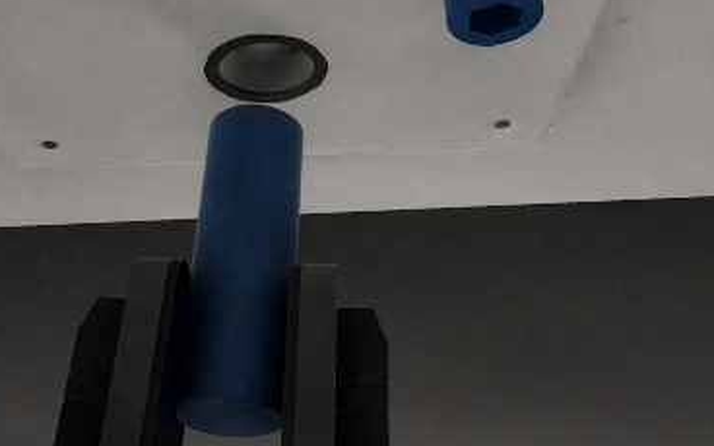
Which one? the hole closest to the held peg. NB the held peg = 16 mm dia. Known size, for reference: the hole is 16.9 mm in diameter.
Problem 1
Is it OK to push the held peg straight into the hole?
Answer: No. Tilt the held peg's rear end 5° right and 7° farther from the camera, pivoting on its leading end. Shift the held peg 2 mm right and 2 mm farther from the camera. Then push it straight in.
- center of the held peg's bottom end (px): (256, 131)
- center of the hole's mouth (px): (266, 70)
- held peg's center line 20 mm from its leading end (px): (247, 233)
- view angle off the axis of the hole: 57°
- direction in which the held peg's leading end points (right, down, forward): [0.06, -0.81, 0.58]
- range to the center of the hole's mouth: 16.6 cm

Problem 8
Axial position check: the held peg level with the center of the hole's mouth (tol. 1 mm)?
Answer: no
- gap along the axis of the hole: 13 mm
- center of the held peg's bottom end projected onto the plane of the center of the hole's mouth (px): (255, 65)
